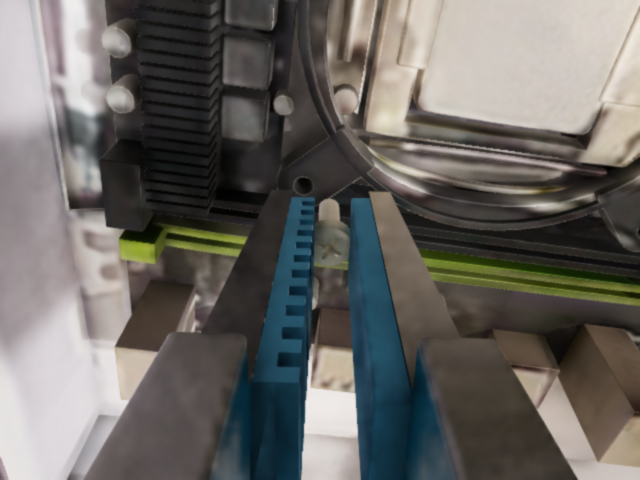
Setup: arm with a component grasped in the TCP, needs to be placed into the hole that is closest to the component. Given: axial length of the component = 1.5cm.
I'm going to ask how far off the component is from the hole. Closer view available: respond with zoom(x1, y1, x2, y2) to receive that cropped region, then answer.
zoom(250, 130, 390, 270)
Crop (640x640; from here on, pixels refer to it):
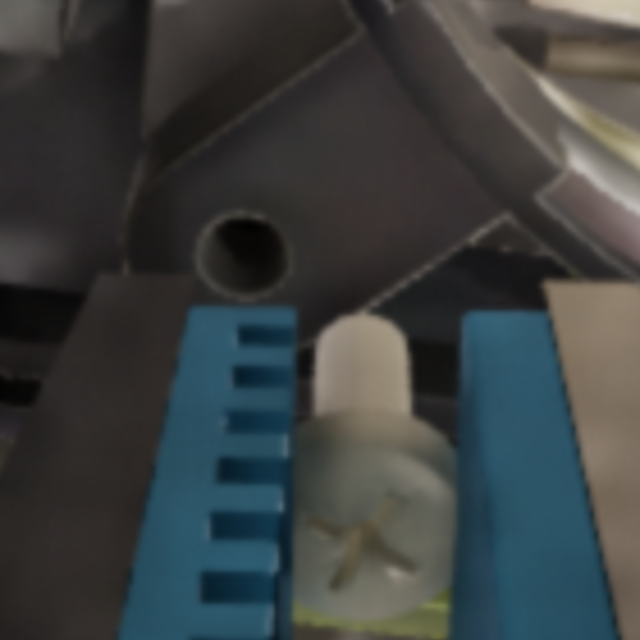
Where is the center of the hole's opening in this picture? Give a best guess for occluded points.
[243, 256]
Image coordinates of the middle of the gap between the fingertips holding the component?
[363, 496]
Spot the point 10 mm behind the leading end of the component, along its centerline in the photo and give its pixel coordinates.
[362, 470]
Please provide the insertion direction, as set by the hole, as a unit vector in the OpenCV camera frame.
[0.03, -0.54, 0.84]
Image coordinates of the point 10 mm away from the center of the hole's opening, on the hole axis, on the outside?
[230, 357]
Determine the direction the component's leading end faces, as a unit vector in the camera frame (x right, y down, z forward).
[0.01, -0.53, 0.85]
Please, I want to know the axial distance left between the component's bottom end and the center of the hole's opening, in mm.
13.2
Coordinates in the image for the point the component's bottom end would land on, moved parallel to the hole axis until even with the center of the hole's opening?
[366, 215]
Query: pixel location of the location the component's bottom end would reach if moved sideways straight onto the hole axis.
[225, 394]
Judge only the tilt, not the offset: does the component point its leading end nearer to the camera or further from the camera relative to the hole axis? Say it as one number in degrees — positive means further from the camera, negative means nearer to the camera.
1
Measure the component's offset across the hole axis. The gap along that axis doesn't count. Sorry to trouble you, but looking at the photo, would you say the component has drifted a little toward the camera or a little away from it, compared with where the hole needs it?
toward
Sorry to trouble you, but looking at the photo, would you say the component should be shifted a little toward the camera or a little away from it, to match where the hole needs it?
away
